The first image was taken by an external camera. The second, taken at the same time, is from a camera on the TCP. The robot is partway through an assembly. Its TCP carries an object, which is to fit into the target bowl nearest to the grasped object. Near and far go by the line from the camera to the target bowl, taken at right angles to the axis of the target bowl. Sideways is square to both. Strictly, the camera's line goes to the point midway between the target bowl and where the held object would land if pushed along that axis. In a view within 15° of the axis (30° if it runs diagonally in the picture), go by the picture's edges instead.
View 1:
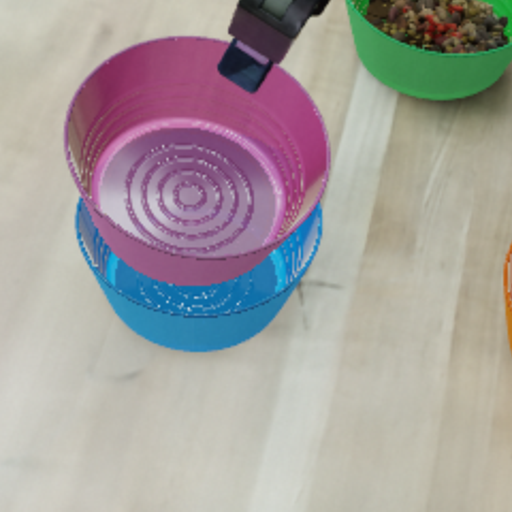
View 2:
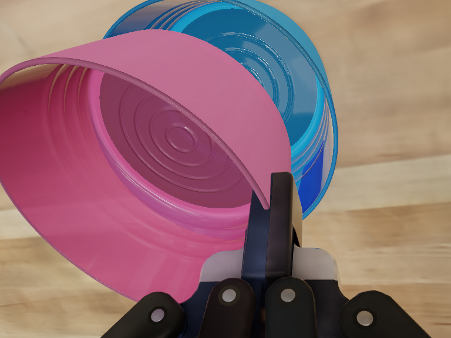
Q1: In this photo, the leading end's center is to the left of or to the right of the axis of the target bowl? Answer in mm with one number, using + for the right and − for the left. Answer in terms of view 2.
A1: -5.5

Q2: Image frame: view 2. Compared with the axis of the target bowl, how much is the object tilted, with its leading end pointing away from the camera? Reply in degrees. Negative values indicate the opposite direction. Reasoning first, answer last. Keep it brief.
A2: Leading end at (185, 133)
50 mm back along its center line: (121, 213)
If it were straight, that would be at (125, 196)
The difference has a component of 16.8 px further from the camera
At about 1.96 px/mm, that's 16.8 / 1.96 = 8.6 mm
Its rear end leans asin(8.6 / 50) = 10° that way, so its leading end points nearer to the camera
Final answer: -10

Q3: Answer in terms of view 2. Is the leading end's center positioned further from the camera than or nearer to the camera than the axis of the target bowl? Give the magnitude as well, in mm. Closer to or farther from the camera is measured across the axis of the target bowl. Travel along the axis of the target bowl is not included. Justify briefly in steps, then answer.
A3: View 2: leading end at (185, 133), target bowl at (204, 131)
View 1: leading end at (188, 200), target bowl at (199, 216)
Let g be the gap along the axis, d the offset away from view 2's camera, and s the offset to the right in view 2
s ≈ -5.5 mm
In view 2 it looks 5.9 mm out along the axis: 0.58 g + 0.82 d + 0.02 s = 5.9
In view 1 it looks 7.5 mm out along the axis: 0.64 g - 0.73 d + 0.24 s = 7.5
Solving: g = 12.3 mm, d = -1.3 mm
Final answer: 1.3 mm nearer
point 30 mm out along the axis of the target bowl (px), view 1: (200, 175)
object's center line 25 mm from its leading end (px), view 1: (194, 172)
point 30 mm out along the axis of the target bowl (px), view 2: (175, 164)
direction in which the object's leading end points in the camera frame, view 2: [0.40, -0.62, 0.68]
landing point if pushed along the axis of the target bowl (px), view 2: (196, 121)
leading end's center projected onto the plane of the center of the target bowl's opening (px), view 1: (188, 217)

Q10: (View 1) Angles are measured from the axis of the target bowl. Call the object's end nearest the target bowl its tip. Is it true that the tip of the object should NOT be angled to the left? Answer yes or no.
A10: yes

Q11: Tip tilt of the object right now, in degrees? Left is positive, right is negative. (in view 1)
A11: +6°
